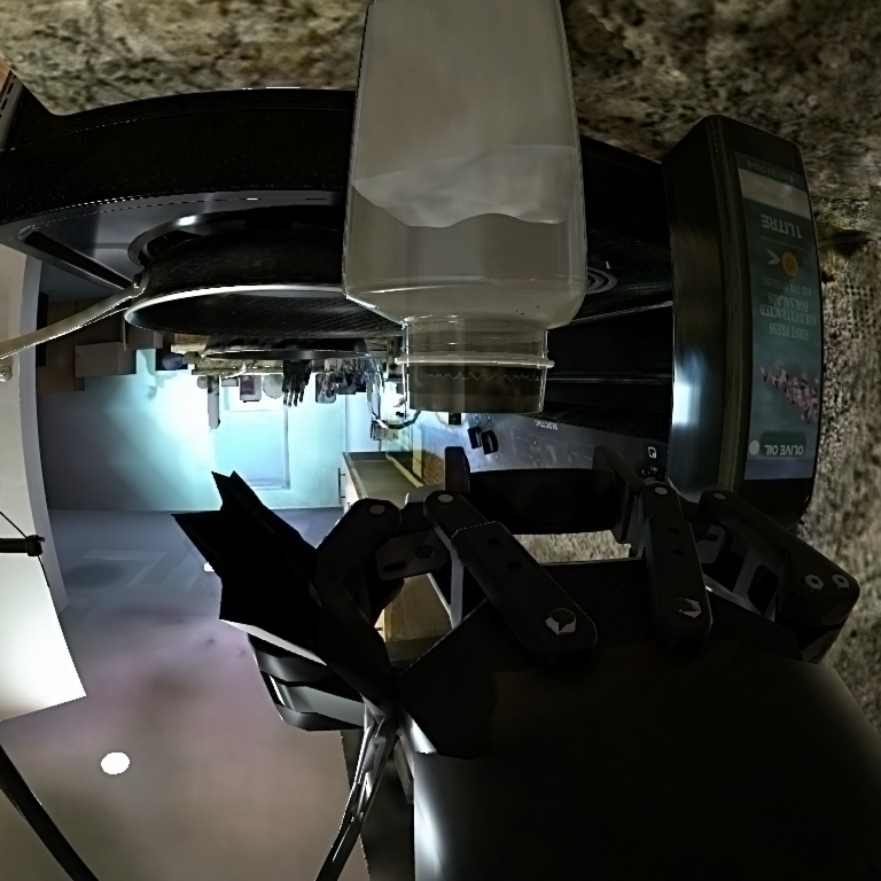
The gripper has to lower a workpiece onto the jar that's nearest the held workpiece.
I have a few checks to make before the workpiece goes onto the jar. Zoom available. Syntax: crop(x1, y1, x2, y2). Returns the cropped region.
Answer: crop(350, 270, 790, 710)
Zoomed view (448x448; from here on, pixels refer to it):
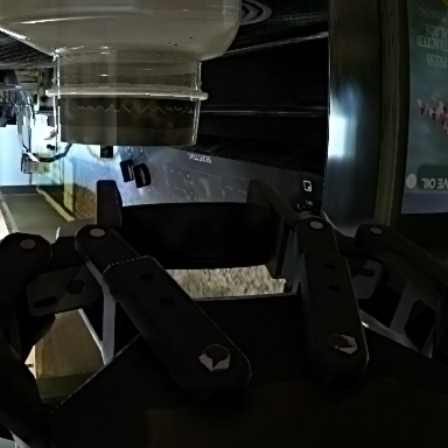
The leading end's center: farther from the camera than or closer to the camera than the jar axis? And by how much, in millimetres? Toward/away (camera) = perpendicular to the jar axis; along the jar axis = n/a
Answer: Hard to tell from this view: somewhere between 15.0 mm closer and 2.0 mm farther. I'd look again from closer, or from another side.
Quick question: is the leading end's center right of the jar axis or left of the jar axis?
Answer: right
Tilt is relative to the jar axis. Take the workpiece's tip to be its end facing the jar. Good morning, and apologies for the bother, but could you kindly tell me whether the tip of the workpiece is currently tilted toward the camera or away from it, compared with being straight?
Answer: Away
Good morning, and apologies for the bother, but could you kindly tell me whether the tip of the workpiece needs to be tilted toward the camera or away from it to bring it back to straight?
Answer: Toward
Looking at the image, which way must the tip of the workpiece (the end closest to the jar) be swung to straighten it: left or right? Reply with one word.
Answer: right
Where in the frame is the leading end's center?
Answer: (191, 208)
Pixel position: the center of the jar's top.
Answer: (125, 141)
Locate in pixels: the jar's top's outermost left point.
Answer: (56, 139)
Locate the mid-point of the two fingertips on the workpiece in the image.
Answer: (181, 202)
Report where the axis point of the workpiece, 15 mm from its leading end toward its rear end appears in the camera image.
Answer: (191, 252)
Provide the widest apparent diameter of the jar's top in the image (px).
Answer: 141 px
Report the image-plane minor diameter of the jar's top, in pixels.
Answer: 9 px
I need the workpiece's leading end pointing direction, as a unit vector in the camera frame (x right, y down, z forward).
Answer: [0.01, -0.99, 0.15]
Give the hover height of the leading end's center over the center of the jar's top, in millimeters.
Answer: 22.5 mm
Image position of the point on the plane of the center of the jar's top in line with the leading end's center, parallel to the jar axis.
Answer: (194, 143)
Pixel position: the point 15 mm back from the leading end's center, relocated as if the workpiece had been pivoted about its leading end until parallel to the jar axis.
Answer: (188, 250)
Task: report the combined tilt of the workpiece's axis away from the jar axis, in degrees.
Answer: 16°
